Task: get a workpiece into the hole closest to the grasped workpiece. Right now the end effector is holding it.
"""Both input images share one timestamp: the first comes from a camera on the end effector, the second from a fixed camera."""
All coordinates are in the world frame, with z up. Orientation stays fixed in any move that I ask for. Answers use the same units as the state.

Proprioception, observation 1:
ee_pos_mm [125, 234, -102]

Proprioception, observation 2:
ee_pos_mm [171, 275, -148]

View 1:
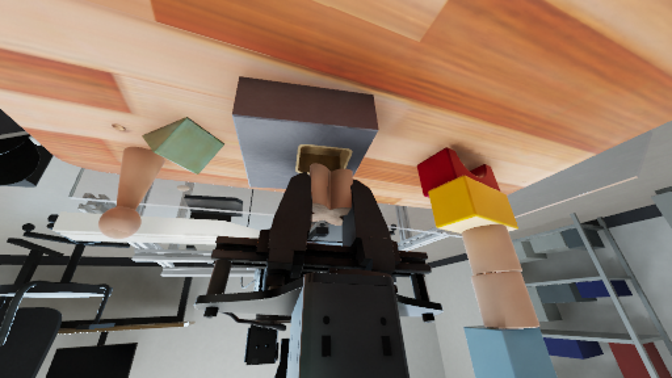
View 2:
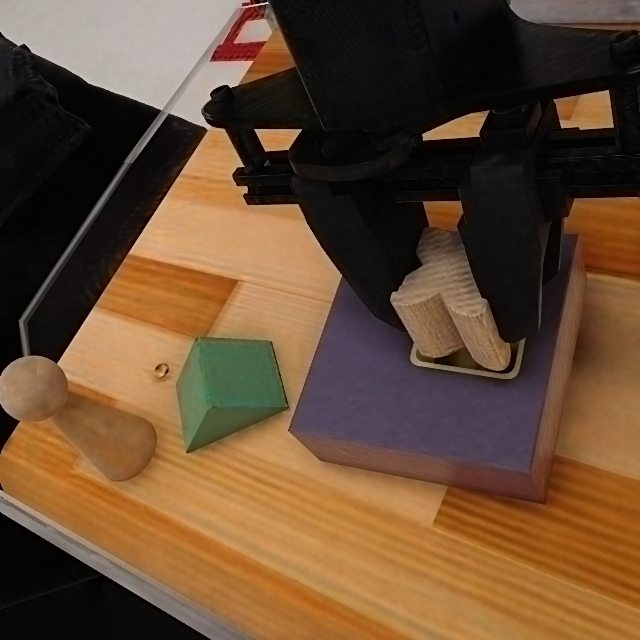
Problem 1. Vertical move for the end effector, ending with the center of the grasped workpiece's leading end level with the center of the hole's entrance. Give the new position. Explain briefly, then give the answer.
Now at [171, 275, -148]
Move by [0, 0, -8]
x: 171 + 0 = 171
y: 275 + 0 = 275
z: -148 - 8 = -156
Answer: [171, 275, -156]
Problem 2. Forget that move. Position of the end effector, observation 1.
[125, 234, -102]
